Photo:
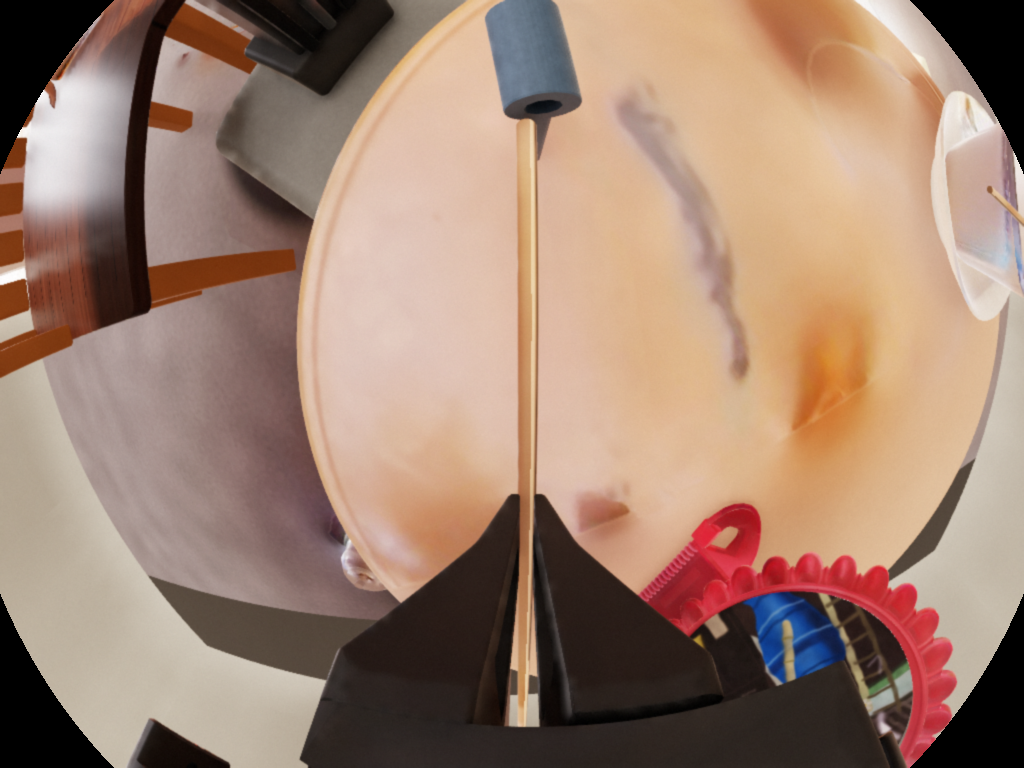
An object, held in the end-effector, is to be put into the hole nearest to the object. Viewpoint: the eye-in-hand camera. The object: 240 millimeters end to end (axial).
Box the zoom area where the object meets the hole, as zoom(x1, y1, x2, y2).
zoom(420, 70, 580, 230)
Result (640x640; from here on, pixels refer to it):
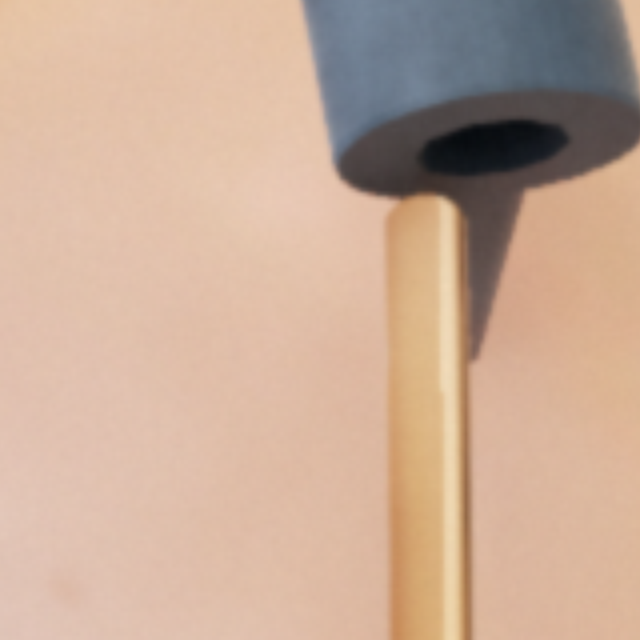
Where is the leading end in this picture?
[425, 209]
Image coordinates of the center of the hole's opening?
[492, 148]
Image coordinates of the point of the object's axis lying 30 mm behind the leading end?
[430, 596]
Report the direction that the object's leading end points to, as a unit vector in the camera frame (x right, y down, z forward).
[0.00, -0.99, -0.17]
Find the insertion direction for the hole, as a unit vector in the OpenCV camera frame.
[-0.17, -0.93, -0.34]
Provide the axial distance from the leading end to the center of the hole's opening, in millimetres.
1.8 mm
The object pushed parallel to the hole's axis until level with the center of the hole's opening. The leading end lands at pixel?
[420, 186]
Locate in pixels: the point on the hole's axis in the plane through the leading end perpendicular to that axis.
[497, 171]
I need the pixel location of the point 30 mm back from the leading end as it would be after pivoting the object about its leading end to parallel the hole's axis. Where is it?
[496, 605]
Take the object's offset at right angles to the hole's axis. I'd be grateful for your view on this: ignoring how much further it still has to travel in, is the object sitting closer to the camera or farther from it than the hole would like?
farther
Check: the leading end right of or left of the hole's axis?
Left
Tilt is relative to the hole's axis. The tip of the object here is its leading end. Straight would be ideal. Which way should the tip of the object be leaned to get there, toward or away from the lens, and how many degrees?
Toward the lens, 11°
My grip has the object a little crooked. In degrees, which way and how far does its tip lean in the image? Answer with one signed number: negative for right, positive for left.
-8°
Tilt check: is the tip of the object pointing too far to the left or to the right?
right
